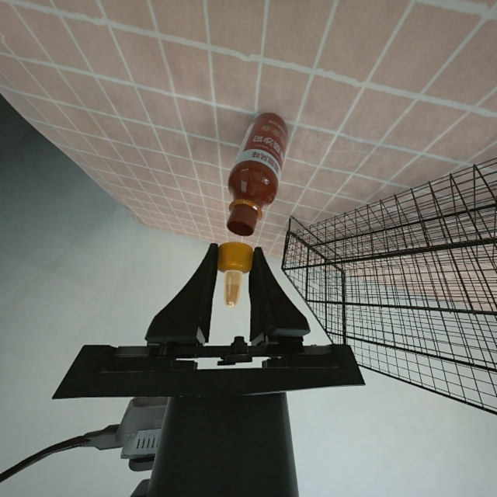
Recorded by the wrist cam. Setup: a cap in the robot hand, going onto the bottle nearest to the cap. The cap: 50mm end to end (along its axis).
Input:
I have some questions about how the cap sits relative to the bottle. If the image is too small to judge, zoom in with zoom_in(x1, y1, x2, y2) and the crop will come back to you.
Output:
zoom_in(170, 200, 320, 350)
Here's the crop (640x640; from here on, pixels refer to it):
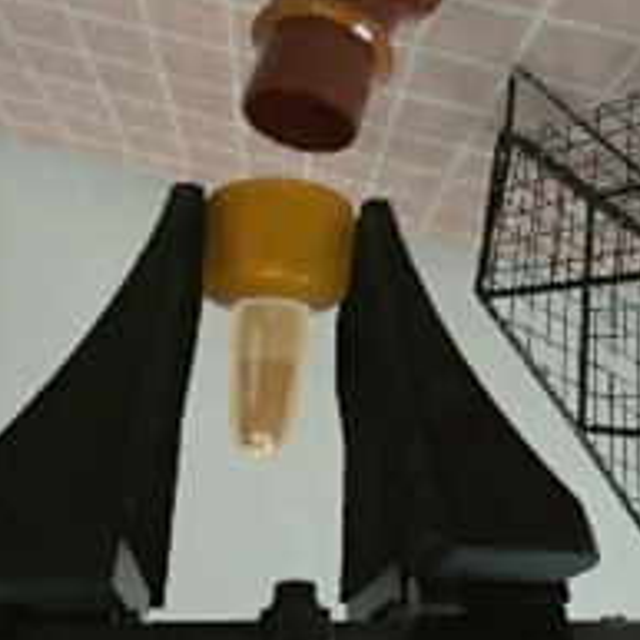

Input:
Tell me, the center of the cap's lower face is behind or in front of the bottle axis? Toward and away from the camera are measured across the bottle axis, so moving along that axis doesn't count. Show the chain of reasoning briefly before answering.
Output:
Leading end at (280, 209), bottle at (298, 122)
Gap along the axis ≈ 12.7 mm
Pushed straight on, it lands at (295, 159)
Its miss has a component of 36.7 px away from the viewer
Scale that way ≈ 2.29 px/mm
Offset = 36.7 / 2.29 = 16.0 mm
Final answer: Behind

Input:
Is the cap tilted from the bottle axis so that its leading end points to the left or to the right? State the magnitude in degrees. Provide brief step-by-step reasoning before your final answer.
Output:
Leading end at (280, 209)
30 mm back along its center line: (271, 349)
If it were straight, that would be at (239, 344)
The difference has a component of 31.4 px to the right
At about 5.1 px/mm, that's 31.4 / 5.1 = 6.2 mm
Its tail end leans asin(6.2 / 30) = 12° that way, so its leading end points to the left
Final answer: Left, 12 degrees

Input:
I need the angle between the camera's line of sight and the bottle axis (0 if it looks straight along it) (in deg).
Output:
59 degrees

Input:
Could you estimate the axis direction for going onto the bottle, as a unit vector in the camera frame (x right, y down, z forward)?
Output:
[0.23, -0.88, 0.42]

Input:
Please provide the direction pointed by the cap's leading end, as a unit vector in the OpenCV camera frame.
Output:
[0.02, -0.91, 0.41]

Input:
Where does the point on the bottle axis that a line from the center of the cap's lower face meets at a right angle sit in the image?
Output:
(282, 176)
